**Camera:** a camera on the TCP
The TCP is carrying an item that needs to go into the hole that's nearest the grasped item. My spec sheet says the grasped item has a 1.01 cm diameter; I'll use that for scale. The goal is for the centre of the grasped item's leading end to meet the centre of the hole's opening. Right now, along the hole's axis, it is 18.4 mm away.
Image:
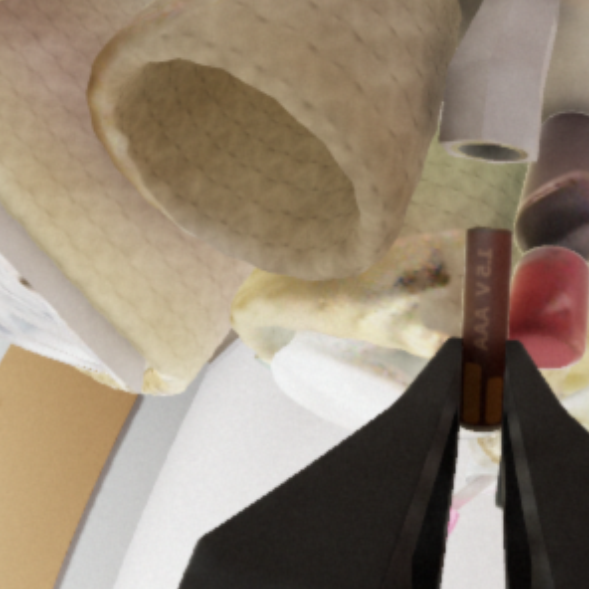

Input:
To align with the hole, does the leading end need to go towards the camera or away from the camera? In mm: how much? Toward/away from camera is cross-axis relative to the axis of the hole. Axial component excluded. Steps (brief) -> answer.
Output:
Leading end at [489, 229], hole at [489, 152]
Gap along the axis ≈ 18.4 mm
Pushed straight in, it lands at [497, 146]
Its miss has a component of 6.9 px towards the camera
Scale that way ≈ 1.03 px/mm
Offset = 6.9 / 1.03 = 6.7 mm
Answer: 6.7 mm away

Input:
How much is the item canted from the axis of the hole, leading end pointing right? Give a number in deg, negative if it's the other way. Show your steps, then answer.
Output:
Leading end at [489, 229]
30 mm back along its center line: [483, 367]
If it were straight, that would be at [475, 367]
The difference has a component of 7.9 px right
At about 4.66 px/mm, that's 7.9 / 4.66 = 1.7 mm
Its back end leans asin(1.7 / 30) = 3° that way, so its leading end points left
Answer: -3

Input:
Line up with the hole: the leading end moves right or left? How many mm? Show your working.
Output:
Leading end at [489, 229], hole at [489, 152]
Gap along the axis ≈ 18.4 mm
Pushed straight in, it lands at [497, 146]
Its miss has a component of 7.5 px right
Scale that way ≈ 4.41 px/mm
Offset = 7.5 / 4.41 = 1.7 mm
Answer: 1.7 mm left
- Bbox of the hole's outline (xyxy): [457, 144, 521, 159]
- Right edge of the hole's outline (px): [521, 155]
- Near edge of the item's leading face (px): [489, 227]
